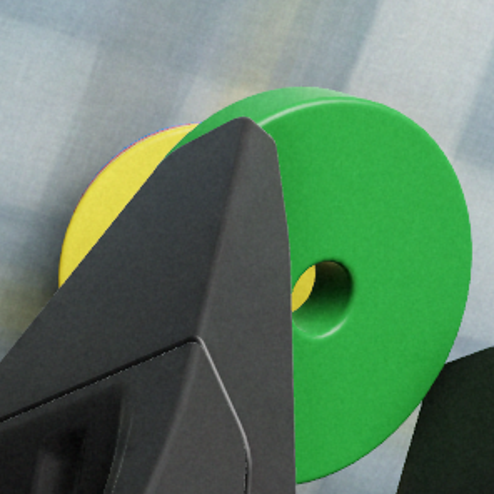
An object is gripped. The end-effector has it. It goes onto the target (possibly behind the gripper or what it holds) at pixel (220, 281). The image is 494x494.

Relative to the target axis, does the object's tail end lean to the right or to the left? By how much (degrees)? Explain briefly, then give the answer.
Leading end at (282, 279)
10 mm back along its center line: (336, 305)
If it were straight, that would be at (295, 292)
The difference has a component of 42.5 px to the right
At about 9.55 px/mm, that's 42.5 / 9.55 = 4.5 mm
Its tail end leans asin(4.5 / 10) = 27° that way, so its leading end points to the left
=> 27° right

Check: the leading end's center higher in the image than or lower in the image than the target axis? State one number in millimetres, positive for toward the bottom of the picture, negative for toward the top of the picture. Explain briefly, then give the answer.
Leading end at (282, 279), target at (220, 281)
Gap along the axis ≈ 32.8 mm
Pushed straight on, it lands at (251, 247)
Its miss has a component of 33.5 px toward the top of the picture
Scale that way ≈ 7.28 px/mm
Offset = 33.5 / 7.28 = 4.6 mm
=> -4.6

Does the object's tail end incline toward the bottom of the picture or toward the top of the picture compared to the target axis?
down
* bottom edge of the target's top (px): (222, 437)
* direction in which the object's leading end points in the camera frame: [-0.61, -0.26, 0.75]
